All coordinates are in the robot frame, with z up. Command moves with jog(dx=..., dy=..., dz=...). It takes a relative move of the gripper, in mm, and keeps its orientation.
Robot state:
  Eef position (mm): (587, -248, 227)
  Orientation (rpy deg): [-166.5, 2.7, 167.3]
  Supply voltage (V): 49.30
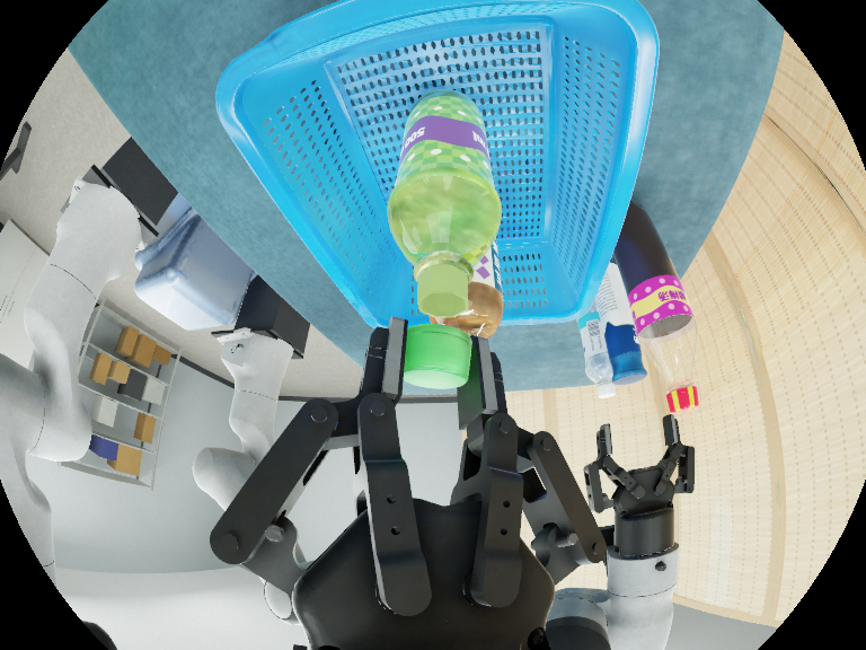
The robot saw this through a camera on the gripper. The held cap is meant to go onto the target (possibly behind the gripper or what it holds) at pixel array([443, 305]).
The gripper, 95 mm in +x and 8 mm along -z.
jog(dx=95, dy=0, dz=-8)
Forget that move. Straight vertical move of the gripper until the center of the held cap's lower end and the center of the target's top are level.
jog(dx=0, dy=0, dz=-19)
